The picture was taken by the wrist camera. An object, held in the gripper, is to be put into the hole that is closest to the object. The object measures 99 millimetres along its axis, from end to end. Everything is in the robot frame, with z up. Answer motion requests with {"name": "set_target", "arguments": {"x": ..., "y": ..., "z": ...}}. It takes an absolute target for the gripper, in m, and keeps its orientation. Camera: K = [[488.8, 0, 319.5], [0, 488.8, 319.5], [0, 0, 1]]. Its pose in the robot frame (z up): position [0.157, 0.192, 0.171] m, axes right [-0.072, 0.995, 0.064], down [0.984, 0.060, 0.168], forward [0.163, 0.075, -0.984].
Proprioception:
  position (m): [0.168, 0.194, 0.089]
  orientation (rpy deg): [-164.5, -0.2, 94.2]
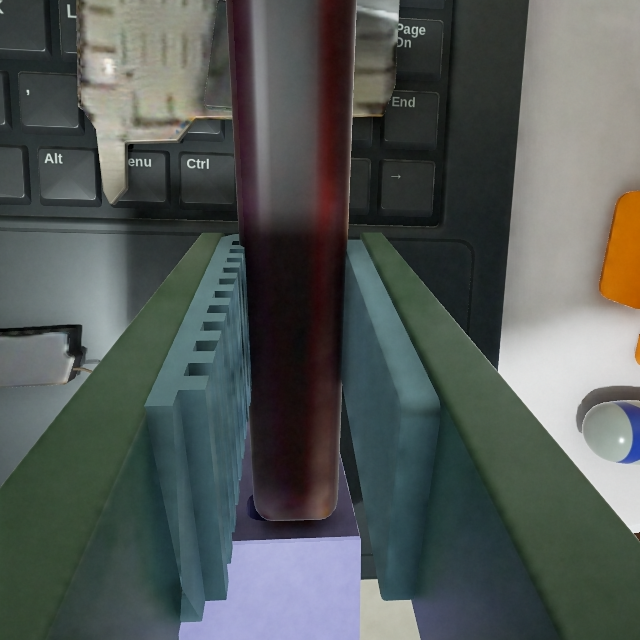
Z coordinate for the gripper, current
0.089
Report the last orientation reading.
[-164.5, -0.2, 94.2]
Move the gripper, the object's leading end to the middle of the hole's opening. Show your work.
Now at [0.168, 0.194, 0.089]
Move by [0.002, -0.002, -0.005]
x: 0.168 + 0.002 = 0.170
y: 0.194 - 0.002 = 0.192
z: 0.089 - 0.005 = 0.084
Answer: {"name": "set_target", "arguments": {"x": 0.170, "y": 0.192, "z": 0.084}}
